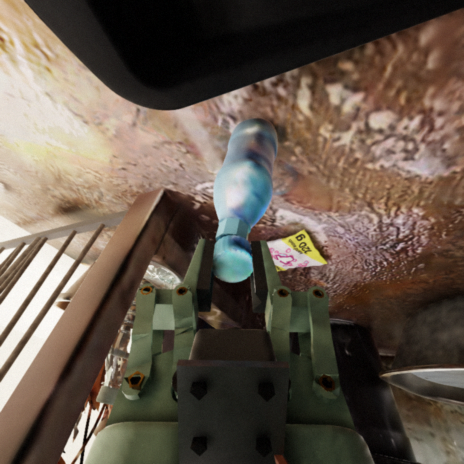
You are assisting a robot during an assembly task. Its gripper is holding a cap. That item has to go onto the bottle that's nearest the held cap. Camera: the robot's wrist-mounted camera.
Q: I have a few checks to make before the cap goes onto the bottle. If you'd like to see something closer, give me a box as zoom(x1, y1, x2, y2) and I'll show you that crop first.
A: zoom(190, 190, 290, 290)
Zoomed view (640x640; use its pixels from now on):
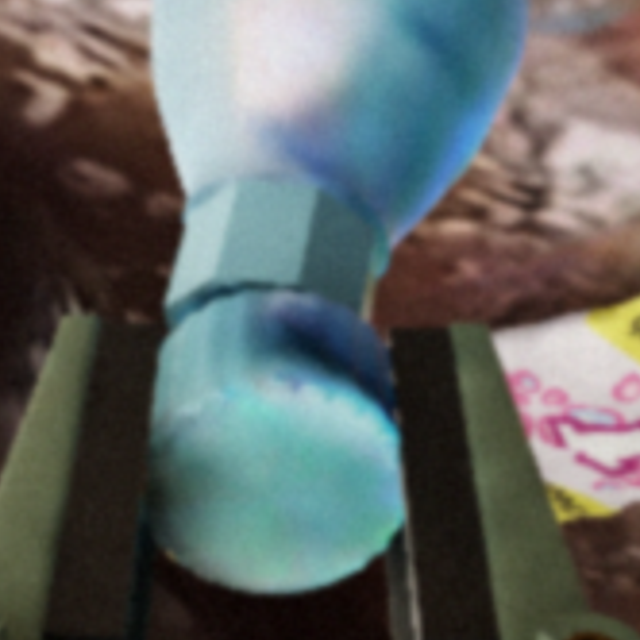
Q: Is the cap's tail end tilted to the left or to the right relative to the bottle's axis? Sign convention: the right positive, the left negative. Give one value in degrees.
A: 6
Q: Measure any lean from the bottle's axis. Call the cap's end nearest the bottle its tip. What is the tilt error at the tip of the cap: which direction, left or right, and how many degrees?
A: Left, 6°
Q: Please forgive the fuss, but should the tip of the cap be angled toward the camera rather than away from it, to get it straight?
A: Yes
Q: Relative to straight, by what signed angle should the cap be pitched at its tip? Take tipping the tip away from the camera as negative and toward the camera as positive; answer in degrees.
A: +23°
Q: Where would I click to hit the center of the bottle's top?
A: (263,341)
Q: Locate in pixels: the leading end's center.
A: (274,395)
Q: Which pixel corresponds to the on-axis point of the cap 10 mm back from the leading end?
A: (274,445)
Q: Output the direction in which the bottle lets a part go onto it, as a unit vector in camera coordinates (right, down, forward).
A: [0.17, -0.78, 0.61]
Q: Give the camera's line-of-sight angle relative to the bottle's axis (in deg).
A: 56°
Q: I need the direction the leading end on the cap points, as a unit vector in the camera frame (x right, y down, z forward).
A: [0.01, -0.51, 0.86]
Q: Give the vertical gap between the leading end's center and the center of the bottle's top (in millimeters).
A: 7.6 mm
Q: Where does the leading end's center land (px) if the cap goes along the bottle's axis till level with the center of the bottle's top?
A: (285,345)
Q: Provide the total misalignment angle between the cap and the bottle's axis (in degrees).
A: 24°
